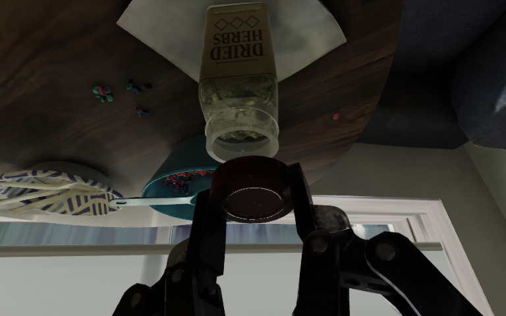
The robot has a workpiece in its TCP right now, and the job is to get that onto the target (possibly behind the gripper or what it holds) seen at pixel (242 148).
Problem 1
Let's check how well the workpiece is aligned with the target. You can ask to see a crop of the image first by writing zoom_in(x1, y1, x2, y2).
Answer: zoom_in(160, 110, 300, 250)
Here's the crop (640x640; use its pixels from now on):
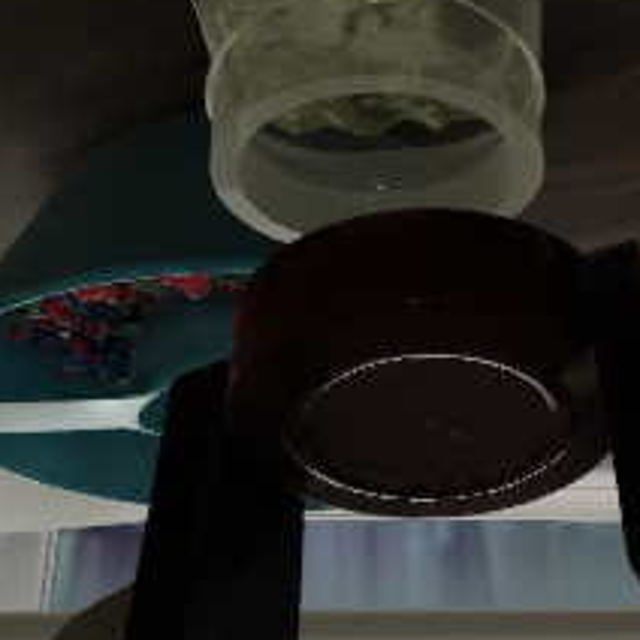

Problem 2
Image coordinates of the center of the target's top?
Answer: [377, 177]

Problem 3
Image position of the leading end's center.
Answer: [426, 336]

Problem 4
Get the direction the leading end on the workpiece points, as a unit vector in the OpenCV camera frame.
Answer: [-0.03, -0.74, 0.68]

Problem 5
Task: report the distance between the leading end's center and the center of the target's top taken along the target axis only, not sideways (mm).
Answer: 14.2 mm

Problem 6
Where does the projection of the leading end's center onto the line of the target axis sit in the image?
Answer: [379, 288]

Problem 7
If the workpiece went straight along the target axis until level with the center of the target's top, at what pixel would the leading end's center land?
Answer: [421, 231]

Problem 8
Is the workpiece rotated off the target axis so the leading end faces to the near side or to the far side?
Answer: Far side

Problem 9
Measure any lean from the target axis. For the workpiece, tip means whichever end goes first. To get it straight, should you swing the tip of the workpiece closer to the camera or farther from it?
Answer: closer

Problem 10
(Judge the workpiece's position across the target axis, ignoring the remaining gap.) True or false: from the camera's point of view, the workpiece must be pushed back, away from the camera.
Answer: False

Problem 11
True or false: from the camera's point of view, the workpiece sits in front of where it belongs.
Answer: False

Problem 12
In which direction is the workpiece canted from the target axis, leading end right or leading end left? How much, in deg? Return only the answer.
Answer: Right, 1°
